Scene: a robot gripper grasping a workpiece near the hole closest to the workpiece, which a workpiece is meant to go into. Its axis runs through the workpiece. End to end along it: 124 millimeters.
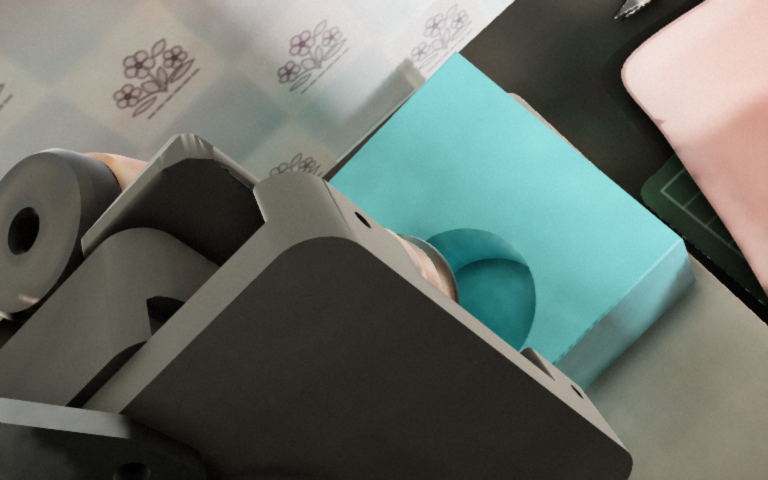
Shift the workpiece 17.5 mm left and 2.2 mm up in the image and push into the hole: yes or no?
No. That move goes the wrong way. Swing the workpiece's tail end 9° right and 5° up in the image, pivoting on its leading end. Shift the workpiece 17.5 mm right and 2.2 mm up in the image. Then push it straight in.
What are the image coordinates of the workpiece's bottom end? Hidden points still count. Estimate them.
(391, 313)
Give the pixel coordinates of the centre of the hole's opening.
(455, 306)
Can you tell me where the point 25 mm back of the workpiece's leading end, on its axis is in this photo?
(343, 302)
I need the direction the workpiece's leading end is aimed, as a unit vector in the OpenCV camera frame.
[0.54, 0.19, 0.82]
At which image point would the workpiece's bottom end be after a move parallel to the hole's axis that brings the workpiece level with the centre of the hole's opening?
(401, 319)
